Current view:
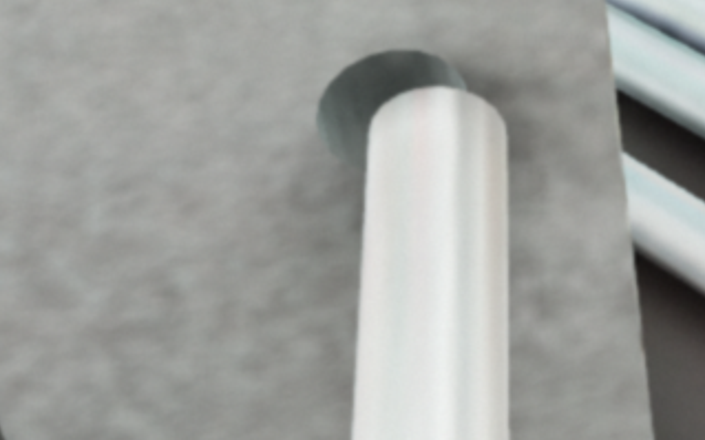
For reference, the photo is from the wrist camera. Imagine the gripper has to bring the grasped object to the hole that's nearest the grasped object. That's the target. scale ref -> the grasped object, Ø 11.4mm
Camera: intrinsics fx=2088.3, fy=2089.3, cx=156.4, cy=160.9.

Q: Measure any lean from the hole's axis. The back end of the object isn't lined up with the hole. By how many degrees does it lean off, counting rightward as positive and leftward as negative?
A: -13.0°

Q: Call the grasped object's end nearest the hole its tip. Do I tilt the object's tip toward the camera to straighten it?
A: No.

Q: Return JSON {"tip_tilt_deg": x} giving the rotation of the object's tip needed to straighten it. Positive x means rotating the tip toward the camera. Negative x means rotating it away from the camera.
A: {"tip_tilt_deg": -4.3}

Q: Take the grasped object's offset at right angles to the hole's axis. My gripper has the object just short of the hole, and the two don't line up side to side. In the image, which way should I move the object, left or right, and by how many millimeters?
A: Left, 3.1 mm

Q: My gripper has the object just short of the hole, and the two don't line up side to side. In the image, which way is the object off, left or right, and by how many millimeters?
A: Right, 3.1 mm

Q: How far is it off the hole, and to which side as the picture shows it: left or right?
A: 3.1 mm to the right
